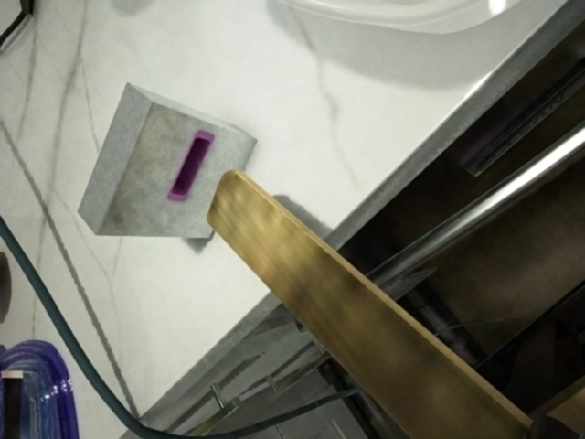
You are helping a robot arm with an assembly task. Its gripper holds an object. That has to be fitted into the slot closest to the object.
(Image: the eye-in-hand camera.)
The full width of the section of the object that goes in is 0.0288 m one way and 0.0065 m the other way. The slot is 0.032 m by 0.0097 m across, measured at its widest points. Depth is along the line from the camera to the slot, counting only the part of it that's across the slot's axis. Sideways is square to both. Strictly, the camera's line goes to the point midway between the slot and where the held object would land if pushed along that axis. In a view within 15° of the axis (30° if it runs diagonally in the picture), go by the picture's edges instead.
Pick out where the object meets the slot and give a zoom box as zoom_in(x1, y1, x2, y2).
zoom_in(100, 80, 390, 370)
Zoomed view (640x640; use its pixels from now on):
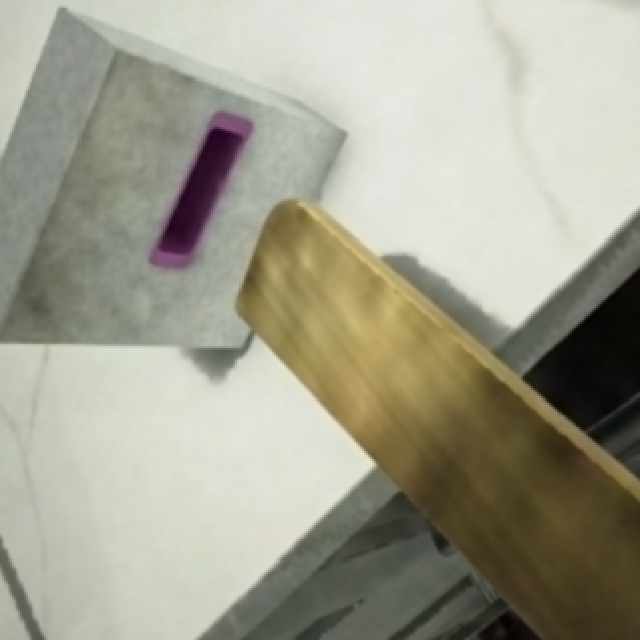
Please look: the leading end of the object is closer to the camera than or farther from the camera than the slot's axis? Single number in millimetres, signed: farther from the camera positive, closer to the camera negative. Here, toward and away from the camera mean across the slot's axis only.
-2.4
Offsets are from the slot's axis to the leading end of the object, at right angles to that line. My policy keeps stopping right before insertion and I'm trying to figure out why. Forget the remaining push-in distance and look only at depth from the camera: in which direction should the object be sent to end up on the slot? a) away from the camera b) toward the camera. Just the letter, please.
a
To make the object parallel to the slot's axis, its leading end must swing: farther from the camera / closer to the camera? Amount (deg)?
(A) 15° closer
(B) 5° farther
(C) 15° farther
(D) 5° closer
A
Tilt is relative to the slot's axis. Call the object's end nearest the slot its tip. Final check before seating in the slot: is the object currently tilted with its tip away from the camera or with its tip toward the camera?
It is tilted with its tip 15° away from the camera.
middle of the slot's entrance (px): (200, 193)
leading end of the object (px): (265, 247)
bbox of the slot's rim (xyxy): [156, 125, 244, 255]
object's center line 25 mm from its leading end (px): (319, 301)
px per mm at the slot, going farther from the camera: 3.2
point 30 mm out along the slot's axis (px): (279, 258)
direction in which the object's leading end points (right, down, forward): [-0.55, -0.47, 0.69]
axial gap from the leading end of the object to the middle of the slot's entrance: 27.1 mm
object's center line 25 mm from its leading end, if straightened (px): (341, 309)
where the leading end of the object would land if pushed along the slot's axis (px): (194, 188)
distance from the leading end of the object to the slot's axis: 2.4 mm
